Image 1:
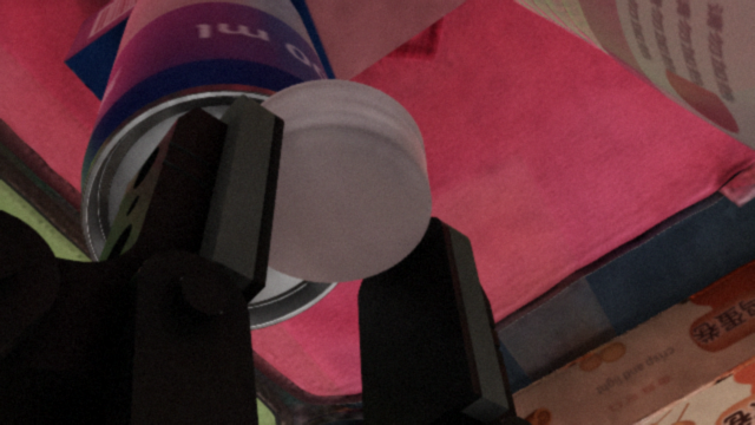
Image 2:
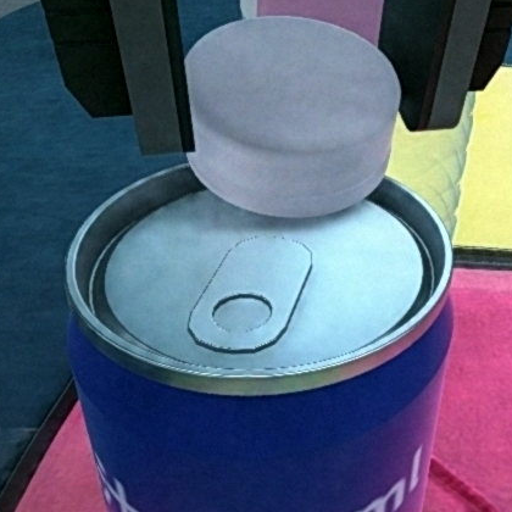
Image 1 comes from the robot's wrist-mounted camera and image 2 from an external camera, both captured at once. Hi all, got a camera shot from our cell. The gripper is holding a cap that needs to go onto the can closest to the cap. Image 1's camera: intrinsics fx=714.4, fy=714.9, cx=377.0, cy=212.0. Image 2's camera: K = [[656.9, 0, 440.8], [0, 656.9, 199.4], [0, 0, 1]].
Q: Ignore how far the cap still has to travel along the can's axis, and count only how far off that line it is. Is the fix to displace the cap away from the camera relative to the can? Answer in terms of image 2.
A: No
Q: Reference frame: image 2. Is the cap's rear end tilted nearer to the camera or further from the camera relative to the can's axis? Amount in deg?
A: 14° nearer
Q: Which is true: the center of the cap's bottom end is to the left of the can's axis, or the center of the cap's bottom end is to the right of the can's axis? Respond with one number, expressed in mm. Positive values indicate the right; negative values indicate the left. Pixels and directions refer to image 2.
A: 2.9
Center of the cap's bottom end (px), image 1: (331, 160)
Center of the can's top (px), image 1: (230, 216)
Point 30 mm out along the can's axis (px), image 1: (238, 316)
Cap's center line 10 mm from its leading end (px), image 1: (331, 197)
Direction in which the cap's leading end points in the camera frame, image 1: [-0.05, -0.66, 0.75]
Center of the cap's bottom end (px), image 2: (291, 145)
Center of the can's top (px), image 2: (272, 253)
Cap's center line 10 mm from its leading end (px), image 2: (294, 97)
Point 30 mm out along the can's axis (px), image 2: (269, 48)
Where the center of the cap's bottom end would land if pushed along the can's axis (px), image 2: (291, 174)
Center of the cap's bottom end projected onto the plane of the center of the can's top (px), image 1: (326, 146)
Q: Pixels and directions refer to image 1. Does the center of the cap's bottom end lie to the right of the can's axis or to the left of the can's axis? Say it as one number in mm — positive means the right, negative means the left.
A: 19.6
